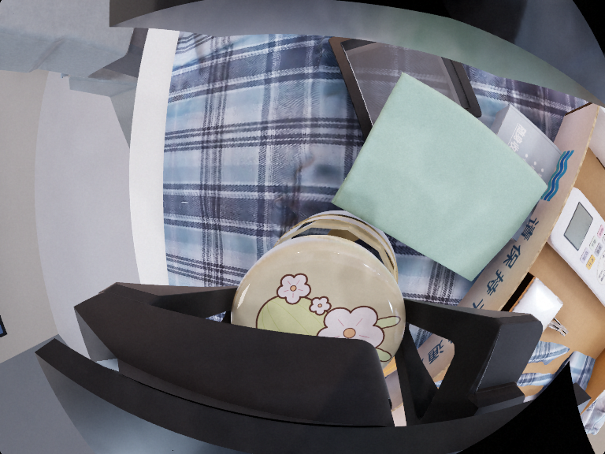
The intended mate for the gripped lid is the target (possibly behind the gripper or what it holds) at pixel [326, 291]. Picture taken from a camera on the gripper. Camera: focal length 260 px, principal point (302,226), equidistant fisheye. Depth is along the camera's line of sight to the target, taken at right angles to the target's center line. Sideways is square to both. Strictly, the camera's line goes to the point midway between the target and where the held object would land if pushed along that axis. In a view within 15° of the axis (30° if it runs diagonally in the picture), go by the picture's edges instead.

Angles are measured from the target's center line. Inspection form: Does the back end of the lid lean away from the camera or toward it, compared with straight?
The back end leans 8.5° toward the camera.

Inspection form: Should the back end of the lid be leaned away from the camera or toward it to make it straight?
The back end should be leaned 8.5° away from the camera.

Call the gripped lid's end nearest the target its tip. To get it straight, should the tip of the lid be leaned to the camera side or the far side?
Lean it 8.5° to the camera side.

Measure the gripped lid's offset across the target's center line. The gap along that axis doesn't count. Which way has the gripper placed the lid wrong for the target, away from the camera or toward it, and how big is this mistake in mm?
Away from the camera, 6.0 mm.

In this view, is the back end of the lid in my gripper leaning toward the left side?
No

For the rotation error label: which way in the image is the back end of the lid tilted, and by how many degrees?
Right, 11.0°
